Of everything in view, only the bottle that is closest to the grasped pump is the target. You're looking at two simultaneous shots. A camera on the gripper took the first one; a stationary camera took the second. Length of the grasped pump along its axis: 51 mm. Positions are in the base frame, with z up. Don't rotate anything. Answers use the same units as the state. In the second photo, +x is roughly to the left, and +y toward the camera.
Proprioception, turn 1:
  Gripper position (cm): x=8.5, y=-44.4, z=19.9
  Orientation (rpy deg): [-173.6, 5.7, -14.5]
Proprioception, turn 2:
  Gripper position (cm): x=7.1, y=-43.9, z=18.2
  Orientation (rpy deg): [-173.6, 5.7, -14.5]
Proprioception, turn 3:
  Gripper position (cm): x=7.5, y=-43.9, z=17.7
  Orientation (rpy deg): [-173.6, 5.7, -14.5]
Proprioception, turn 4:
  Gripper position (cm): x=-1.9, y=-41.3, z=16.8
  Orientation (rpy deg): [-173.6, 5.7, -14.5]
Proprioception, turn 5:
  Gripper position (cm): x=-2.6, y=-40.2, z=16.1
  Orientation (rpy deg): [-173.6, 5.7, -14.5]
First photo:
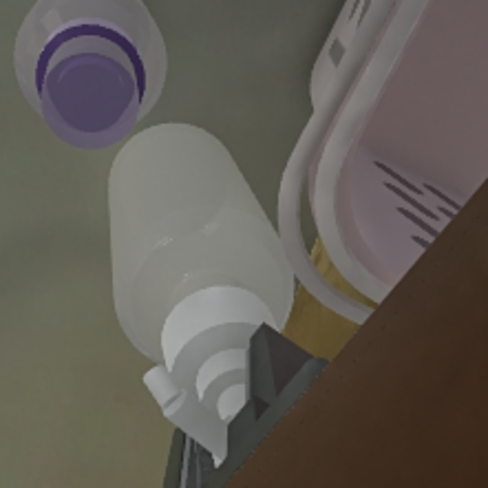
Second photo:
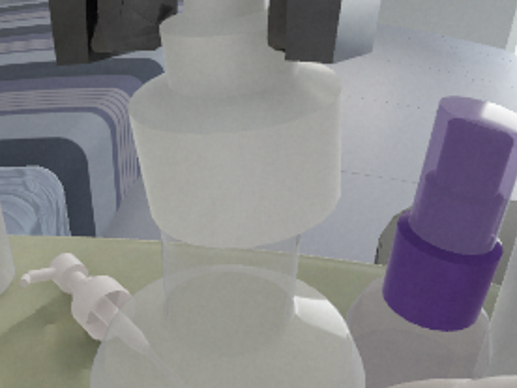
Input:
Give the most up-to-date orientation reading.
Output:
[-173.6, 5.7, -14.5]
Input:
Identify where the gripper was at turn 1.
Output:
x=8.5, y=-44.4, z=19.9
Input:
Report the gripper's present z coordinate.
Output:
16.1 cm
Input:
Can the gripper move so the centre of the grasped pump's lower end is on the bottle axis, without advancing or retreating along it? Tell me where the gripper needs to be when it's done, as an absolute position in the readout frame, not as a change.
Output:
x=-2.5, y=-40.1, z=16.1
